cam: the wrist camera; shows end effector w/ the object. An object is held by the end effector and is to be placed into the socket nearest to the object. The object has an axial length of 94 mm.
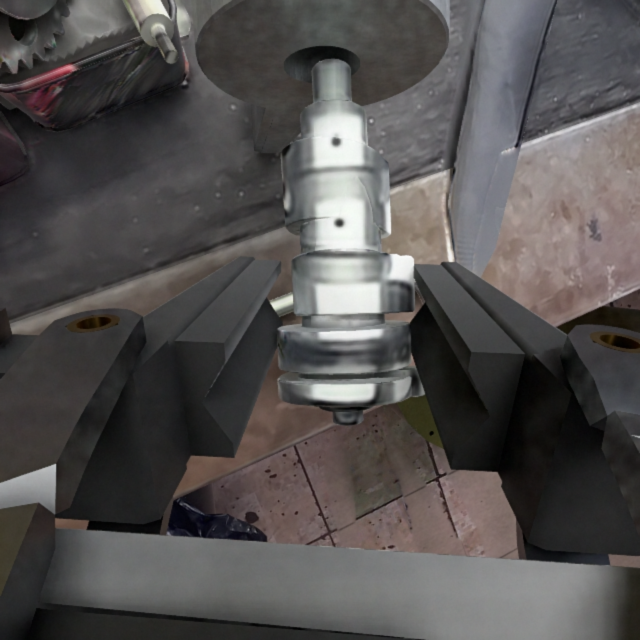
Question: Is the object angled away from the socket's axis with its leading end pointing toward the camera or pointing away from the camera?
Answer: Away
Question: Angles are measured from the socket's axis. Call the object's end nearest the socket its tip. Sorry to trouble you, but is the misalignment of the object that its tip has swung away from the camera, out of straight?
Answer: Yes
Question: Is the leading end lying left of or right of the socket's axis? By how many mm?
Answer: Right, 2.3 mm
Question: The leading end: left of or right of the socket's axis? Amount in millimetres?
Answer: Right, 2.3 mm
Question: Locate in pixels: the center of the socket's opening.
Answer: (322, 66)
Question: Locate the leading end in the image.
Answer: (331, 69)
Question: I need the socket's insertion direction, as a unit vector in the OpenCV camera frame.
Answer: [-0.05, -0.99, -0.15]
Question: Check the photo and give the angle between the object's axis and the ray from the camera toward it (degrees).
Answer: 61 degrees
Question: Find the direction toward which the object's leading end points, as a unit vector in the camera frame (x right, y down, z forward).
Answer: [-0.04, -1.00, -0.07]
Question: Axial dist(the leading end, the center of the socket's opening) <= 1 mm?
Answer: Yes
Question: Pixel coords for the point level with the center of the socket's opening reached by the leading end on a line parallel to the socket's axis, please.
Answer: (331, 67)
